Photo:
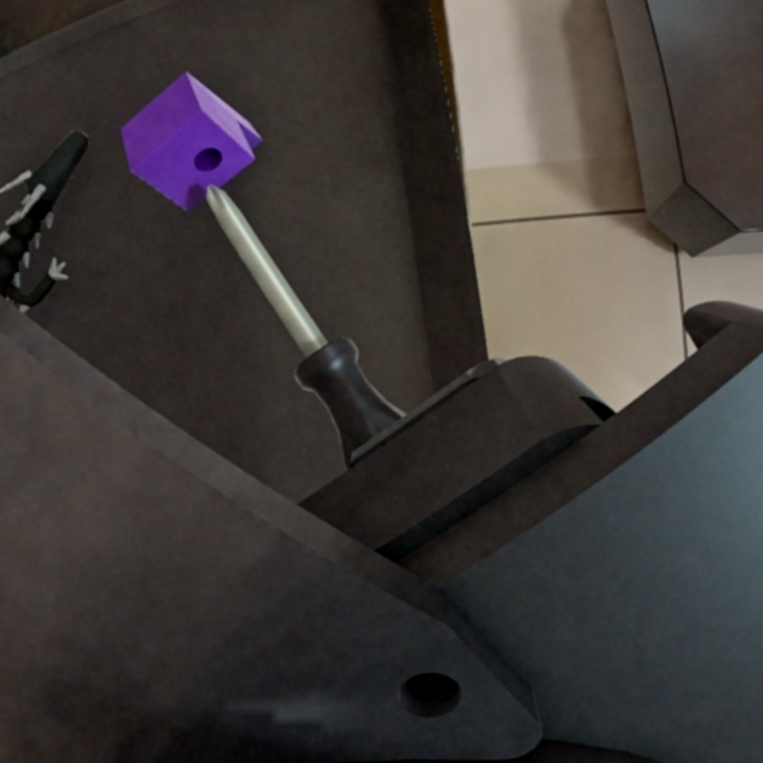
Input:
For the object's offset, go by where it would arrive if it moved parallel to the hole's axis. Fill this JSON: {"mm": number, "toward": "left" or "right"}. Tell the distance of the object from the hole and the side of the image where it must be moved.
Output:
{"mm": 2, "toward": "right"}
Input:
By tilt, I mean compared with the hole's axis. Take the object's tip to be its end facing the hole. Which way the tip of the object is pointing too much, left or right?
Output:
It points too much to the left.
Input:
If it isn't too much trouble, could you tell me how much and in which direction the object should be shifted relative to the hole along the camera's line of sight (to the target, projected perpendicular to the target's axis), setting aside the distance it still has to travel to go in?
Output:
1 mm toward the camera
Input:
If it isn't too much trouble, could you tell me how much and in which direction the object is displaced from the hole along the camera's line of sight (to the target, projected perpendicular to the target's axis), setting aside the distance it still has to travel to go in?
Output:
1 mm away from the camera
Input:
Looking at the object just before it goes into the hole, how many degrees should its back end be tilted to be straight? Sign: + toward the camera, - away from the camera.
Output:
+16°
